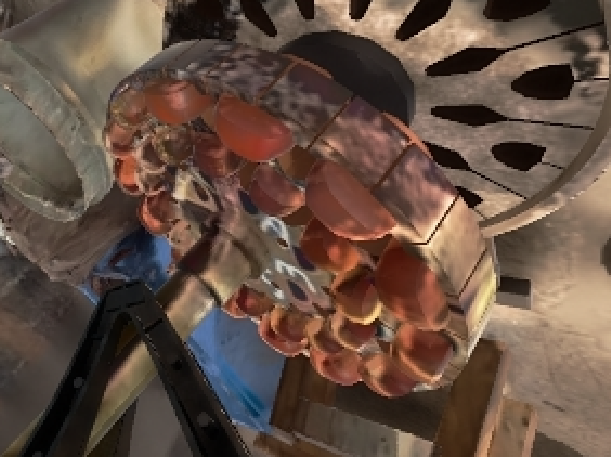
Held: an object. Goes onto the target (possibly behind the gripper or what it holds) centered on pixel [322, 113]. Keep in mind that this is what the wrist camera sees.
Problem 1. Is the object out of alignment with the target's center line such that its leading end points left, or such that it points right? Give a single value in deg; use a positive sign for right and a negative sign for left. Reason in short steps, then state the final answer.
Leading end at (277, 197)
50 mm back along its center line: (185, 298)
If it were straight, that would be at (209, 310)
The difference has a component of 26.5 px left
At about 3.34 px/mm, that's 26.5 / 3.34 = 7.9 mm
Its tail end leans asin(7.9 / 50) = 9° that way, so its leading end points right
Answer: +9
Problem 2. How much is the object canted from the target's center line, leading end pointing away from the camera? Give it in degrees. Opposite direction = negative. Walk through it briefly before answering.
If it were straight, the object would be seen about 52° from end-on
It's seen about 60° from end-on
Its tail end leans 60 - 52 = 8° away from the camera, so its leading end points toward the camera
Answer: -8
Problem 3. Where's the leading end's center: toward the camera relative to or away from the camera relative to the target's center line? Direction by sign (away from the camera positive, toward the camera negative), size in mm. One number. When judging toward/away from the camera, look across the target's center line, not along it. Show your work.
Leading end at (277, 197), target at (322, 113)
Gap along the axis ≈ 39.4 mm
Pushed straight on, it lands at (315, 133)
Its miss has a component of 21.1 px away from the camera
Scale that way ≈ 1.96 px/mm
Offset = 21.1 / 1.96 = 10.8 mm
Answer: +10.8
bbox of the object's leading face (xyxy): [153, 39, 484, 326]
